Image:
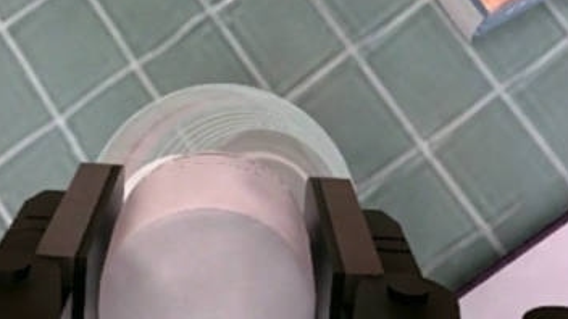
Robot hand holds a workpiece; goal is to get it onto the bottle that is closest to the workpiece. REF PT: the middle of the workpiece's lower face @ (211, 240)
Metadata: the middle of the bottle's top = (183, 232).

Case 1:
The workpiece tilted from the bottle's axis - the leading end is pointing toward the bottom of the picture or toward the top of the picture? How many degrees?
up, 24°
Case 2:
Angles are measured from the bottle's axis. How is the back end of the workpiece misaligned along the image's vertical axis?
Tilted down
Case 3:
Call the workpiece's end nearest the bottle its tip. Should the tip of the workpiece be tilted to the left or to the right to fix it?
The tip should be tilted to the right.
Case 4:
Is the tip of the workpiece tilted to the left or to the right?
The tip is tilted to the left.
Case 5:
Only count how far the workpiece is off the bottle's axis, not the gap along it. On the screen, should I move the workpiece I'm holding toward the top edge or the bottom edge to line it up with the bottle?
top
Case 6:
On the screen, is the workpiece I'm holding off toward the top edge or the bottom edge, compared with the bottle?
bottom
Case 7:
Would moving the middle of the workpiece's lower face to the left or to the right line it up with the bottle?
left
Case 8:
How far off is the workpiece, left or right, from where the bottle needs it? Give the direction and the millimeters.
6 mm right
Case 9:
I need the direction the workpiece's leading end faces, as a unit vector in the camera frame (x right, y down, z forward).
[-0.02, -0.18, 0.98]
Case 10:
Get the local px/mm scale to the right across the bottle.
5.9
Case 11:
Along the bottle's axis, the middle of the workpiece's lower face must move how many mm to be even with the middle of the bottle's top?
Unclear when looking along the axis: probably 0 to 16 mm. A look from the side would settle it.
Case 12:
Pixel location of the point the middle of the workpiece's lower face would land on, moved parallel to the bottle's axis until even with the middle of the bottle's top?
(215, 238)
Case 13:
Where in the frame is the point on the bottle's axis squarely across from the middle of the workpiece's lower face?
(176, 233)
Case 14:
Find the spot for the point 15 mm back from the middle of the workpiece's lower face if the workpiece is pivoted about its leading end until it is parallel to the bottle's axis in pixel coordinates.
(199, 244)
